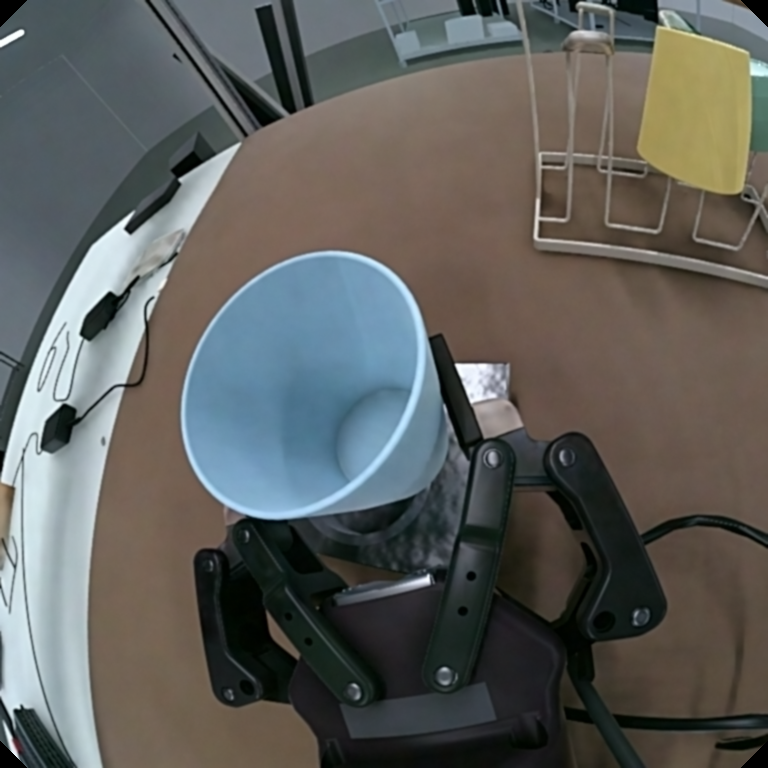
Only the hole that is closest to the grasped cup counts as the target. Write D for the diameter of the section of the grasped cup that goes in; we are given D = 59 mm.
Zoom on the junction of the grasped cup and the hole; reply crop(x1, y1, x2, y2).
crop(130, 220, 520, 610)
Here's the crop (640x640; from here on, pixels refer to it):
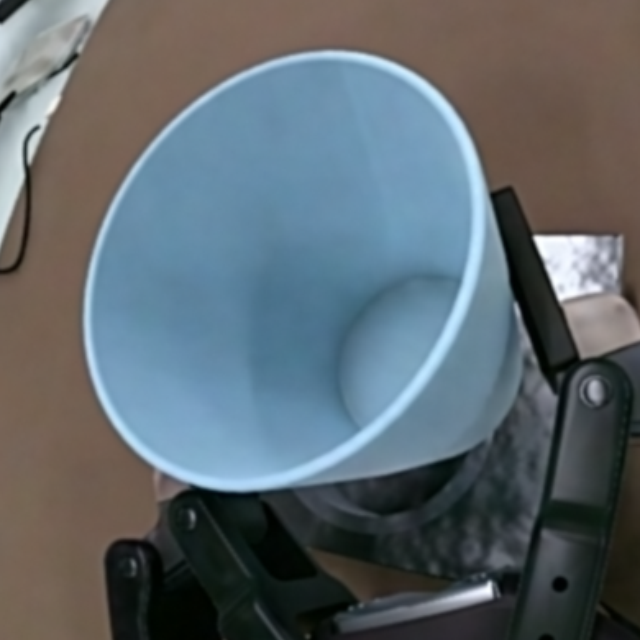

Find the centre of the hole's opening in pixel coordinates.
[376, 414]

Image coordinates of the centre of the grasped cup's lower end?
[426, 365]

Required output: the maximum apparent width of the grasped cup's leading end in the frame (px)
192 px

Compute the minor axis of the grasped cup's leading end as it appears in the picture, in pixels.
178 px

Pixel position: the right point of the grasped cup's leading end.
[523, 354]

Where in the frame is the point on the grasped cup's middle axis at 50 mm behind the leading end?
[345, 312]

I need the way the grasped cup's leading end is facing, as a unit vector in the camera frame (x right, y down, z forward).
[0.34, 0.35, 0.87]

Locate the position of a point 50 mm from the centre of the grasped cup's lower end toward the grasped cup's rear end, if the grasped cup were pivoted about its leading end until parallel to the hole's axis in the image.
[346, 299]

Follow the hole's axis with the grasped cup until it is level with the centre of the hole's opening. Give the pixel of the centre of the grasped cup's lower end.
[438, 374]

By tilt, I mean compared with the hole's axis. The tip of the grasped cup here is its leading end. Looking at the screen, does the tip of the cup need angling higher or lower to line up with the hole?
Lower

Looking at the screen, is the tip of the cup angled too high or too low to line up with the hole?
Too high

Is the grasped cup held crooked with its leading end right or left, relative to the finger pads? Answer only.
right

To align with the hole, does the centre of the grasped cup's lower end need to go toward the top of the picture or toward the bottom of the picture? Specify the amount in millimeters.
down, 11 mm

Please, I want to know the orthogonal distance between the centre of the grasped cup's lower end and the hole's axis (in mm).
22 mm
